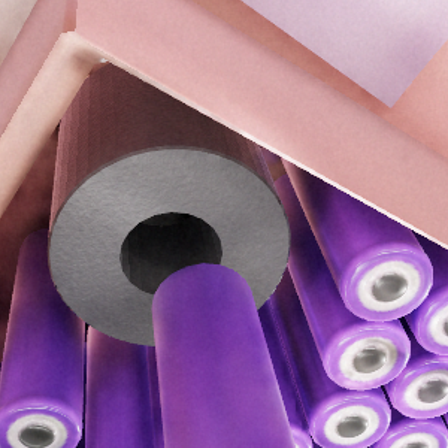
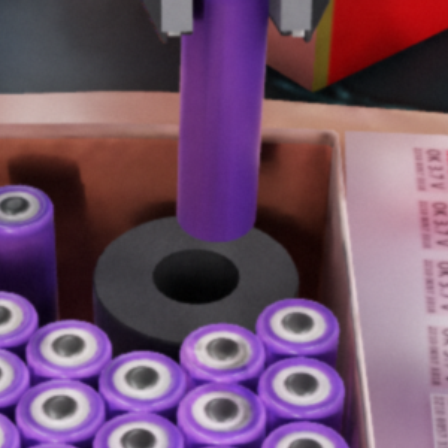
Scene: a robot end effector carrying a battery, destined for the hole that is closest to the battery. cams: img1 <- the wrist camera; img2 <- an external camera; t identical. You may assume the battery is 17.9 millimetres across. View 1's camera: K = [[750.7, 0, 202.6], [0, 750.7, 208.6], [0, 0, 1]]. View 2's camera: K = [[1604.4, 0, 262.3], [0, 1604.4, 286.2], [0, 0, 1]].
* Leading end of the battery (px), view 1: [201, 301]
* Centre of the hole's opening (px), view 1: [171, 255]
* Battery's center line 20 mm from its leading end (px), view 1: [216, 380]
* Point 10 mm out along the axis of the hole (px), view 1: [175, 286]
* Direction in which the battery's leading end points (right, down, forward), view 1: [-0.12, -0.51, 0.85]
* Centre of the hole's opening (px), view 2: [196, 276]
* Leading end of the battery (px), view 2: [216, 220]
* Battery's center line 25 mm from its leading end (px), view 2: [220, 129]
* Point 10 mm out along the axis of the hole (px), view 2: [196, 243]
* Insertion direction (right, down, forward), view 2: [-0.04, 0.77, 0.64]
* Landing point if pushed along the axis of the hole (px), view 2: [214, 281]
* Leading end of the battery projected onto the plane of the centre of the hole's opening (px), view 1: [191, 244]

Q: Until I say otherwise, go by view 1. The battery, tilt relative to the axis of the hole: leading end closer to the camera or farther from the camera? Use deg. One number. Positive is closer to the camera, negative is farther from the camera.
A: -1.0

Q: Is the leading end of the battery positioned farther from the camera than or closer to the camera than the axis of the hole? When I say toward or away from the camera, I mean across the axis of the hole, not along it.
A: Closer

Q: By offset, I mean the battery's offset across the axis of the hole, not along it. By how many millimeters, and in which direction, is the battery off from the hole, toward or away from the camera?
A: 2 mm toward the camera

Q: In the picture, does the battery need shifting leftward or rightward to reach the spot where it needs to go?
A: It needs shifting leftward.

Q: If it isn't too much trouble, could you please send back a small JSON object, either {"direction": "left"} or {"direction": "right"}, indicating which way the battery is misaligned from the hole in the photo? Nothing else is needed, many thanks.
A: {"direction": "right"}

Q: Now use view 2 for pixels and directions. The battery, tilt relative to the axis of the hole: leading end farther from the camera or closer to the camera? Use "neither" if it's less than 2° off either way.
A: neither
